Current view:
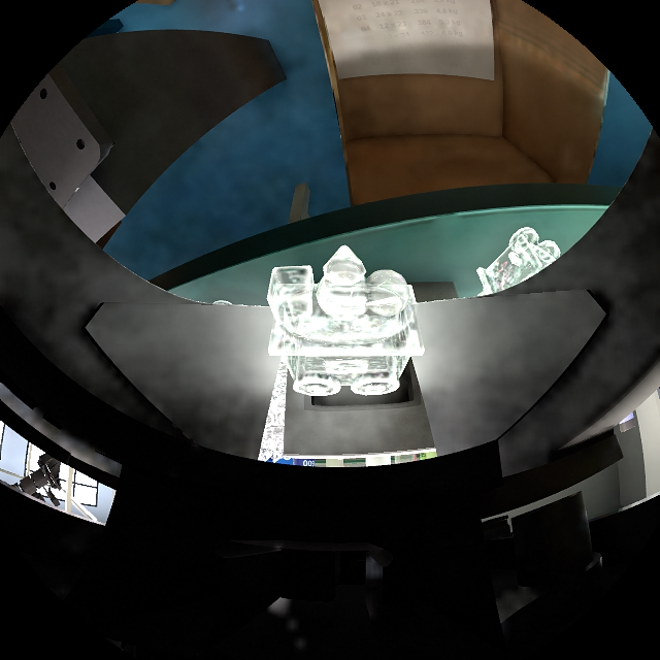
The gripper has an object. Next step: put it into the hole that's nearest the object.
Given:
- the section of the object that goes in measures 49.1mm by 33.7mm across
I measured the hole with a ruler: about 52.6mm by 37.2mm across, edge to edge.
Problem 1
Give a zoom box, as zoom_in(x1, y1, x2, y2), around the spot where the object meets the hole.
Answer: zoom_in(250, 200, 500, 450)
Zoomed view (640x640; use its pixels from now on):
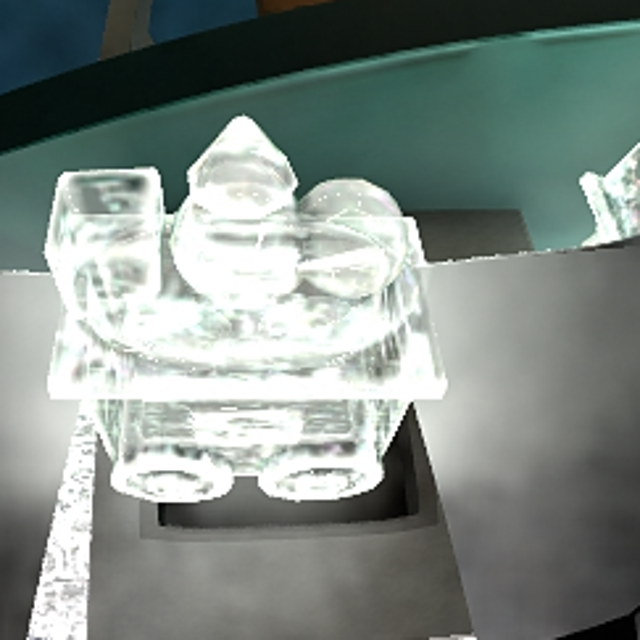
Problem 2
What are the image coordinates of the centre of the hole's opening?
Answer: (285, 439)
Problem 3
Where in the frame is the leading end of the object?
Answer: (245, 425)
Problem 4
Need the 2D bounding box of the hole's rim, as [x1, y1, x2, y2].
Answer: [157, 354, 421, 530]
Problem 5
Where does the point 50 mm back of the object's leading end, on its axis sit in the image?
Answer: (237, 275)
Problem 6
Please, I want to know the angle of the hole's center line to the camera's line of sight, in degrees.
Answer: 22°
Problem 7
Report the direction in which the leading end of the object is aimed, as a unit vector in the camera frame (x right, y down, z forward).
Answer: [0.08, 0.53, 0.85]
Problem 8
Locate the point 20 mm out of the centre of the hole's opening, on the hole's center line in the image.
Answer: (289, 397)
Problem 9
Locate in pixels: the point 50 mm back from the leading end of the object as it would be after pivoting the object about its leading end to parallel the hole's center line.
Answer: (237, 282)
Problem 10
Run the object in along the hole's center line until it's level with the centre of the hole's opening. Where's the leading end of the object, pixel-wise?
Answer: (246, 433)
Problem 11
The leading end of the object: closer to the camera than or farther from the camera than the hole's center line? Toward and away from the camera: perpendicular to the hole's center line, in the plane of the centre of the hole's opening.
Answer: farther
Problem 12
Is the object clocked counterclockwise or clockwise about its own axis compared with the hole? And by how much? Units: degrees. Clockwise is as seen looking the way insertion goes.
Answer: clockwise, 1°
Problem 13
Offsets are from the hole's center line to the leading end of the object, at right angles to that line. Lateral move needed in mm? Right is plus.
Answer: 8.1 mm
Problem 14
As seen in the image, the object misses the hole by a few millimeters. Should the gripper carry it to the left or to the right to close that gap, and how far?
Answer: To the right, 8.1 mm
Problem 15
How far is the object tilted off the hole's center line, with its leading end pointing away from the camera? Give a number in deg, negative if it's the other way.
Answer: -1
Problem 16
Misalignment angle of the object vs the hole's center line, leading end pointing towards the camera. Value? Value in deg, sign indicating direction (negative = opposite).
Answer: 1
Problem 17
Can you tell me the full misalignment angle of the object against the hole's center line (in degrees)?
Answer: 1°
